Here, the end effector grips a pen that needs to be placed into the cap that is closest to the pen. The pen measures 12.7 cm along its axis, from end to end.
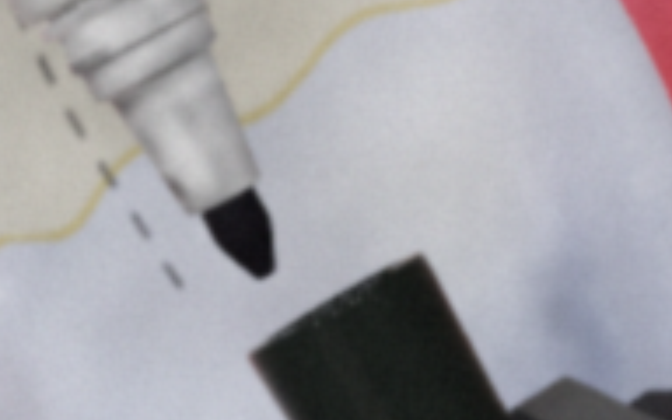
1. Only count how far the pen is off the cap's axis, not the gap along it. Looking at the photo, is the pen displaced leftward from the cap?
Yes

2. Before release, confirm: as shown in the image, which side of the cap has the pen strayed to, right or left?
Left

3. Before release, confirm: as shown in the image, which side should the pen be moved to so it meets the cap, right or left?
Right

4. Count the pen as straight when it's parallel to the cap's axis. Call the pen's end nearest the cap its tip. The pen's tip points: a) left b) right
a

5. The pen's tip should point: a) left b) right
b

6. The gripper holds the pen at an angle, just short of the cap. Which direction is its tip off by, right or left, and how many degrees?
Left, 2 degrees

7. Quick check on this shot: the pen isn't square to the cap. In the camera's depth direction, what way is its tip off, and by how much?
Away from the camera, 10°
